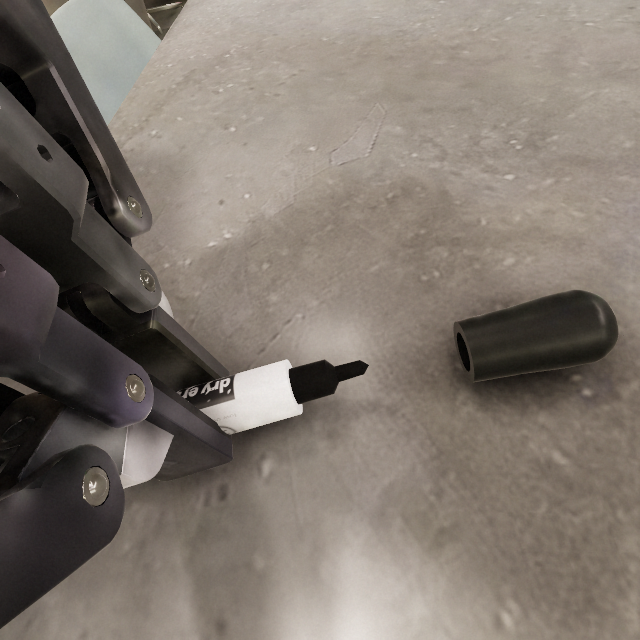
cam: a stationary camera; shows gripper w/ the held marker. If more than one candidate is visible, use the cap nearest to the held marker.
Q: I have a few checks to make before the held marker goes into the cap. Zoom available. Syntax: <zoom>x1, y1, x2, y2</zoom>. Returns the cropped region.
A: <zoom>260, 190, 530, 460</zoom>
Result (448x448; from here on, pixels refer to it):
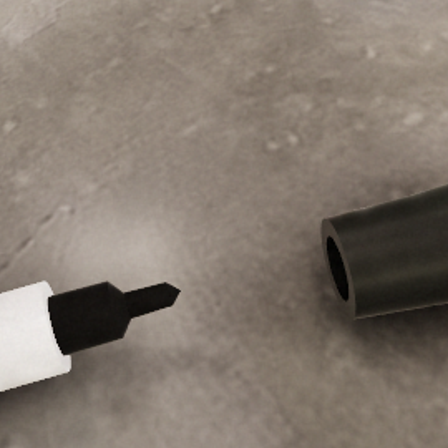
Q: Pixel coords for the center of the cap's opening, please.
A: (337, 268)
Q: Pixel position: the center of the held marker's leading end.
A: (181, 290)
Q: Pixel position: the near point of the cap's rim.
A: (344, 267)
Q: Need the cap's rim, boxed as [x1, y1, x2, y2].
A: [326, 235, 349, 301]
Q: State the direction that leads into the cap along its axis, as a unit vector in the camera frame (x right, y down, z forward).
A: [0.97, -0.23, -0.12]
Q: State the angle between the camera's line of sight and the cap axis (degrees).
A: 79°
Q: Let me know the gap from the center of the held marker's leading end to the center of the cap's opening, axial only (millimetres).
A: 24.7 mm
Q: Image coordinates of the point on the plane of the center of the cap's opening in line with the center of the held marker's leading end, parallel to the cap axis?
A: (335, 256)
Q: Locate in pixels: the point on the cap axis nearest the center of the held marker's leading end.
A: (184, 302)
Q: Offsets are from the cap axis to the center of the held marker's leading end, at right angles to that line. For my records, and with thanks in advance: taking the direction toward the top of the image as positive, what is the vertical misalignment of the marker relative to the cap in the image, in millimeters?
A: +1.9 mm
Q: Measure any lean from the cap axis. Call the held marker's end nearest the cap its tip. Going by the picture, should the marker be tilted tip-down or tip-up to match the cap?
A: tip-down
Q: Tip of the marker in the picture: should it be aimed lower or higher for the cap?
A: lower
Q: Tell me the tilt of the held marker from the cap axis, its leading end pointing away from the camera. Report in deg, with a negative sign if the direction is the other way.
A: +3
